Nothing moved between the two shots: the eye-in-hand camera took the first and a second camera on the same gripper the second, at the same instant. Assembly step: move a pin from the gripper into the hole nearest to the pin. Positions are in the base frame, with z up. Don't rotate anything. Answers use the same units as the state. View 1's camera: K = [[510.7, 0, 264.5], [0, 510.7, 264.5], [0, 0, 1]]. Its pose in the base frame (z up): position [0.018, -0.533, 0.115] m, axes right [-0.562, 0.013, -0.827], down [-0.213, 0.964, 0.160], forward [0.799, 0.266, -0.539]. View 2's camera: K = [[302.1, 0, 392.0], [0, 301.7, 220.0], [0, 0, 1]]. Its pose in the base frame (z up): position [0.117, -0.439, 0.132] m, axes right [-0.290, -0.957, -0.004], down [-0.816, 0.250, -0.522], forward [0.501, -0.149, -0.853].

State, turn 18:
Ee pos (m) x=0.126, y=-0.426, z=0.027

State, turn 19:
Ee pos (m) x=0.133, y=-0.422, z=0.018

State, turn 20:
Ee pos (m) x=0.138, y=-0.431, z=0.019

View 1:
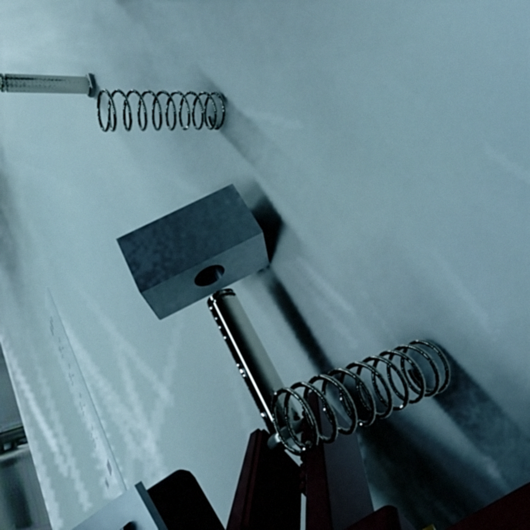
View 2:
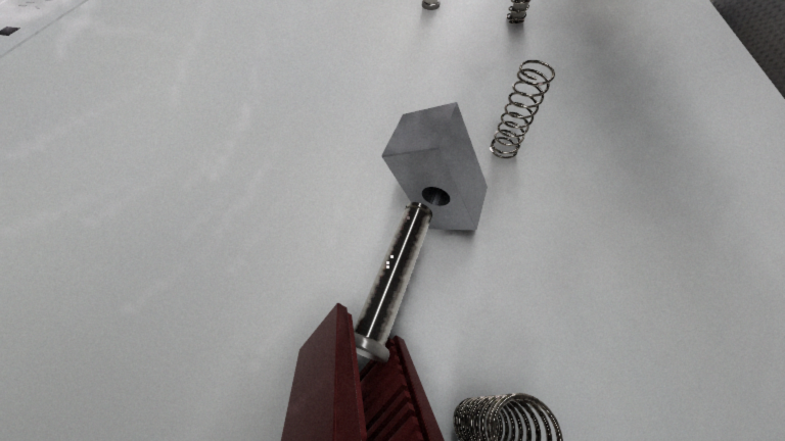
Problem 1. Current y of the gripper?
-0.431
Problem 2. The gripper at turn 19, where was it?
x=0.133, y=-0.422, z=0.018
